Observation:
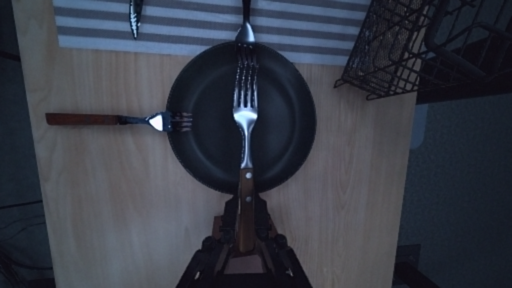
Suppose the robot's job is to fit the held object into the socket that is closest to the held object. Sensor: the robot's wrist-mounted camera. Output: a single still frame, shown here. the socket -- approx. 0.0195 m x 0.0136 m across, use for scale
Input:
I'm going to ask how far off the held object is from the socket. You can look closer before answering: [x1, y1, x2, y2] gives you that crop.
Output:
[170, 180, 270, 280]
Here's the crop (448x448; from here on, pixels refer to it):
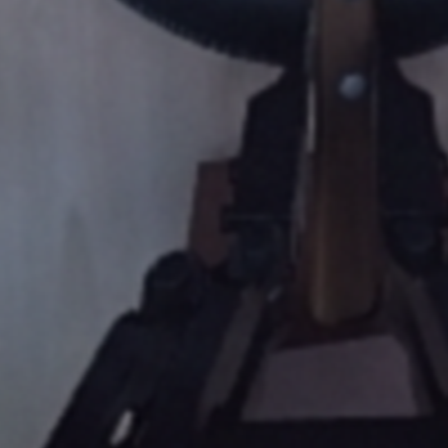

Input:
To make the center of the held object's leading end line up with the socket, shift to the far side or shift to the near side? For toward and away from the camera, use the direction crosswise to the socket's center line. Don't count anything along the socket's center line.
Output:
far side

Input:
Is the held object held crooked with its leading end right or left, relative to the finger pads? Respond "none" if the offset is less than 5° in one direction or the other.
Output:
none

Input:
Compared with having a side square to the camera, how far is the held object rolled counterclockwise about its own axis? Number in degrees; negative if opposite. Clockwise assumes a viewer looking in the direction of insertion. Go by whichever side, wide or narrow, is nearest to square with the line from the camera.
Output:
+12.8

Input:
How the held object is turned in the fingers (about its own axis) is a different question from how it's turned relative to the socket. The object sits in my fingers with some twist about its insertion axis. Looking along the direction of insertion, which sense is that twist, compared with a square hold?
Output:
Counterclockwise

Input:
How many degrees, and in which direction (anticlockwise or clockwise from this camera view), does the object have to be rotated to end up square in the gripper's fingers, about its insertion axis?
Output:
13.8°, clockwise
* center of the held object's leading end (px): (341, 305)
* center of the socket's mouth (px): (347, 300)
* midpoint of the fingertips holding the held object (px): (343, 11)
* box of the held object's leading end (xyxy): [309, 286, 373, 326]
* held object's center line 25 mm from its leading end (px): (341, 218)
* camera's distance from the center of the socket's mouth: 21.8 cm
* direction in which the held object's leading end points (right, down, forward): [-0.01, 0.99, 0.12]
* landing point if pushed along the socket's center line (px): (341, 309)
